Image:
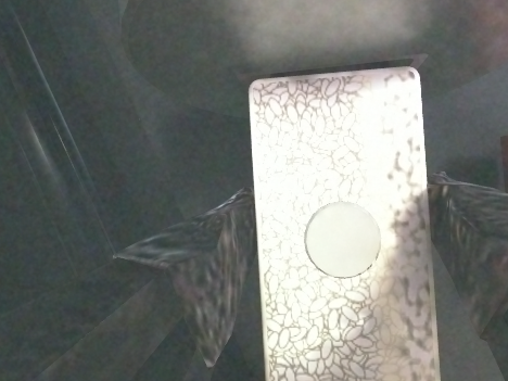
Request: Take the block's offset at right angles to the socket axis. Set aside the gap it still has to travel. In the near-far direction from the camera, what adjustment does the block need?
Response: Move it farther from the camera.
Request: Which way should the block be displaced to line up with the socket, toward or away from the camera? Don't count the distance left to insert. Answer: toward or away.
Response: away
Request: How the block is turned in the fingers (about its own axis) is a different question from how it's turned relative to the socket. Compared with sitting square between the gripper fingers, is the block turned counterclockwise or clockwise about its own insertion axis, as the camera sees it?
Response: Clockwise
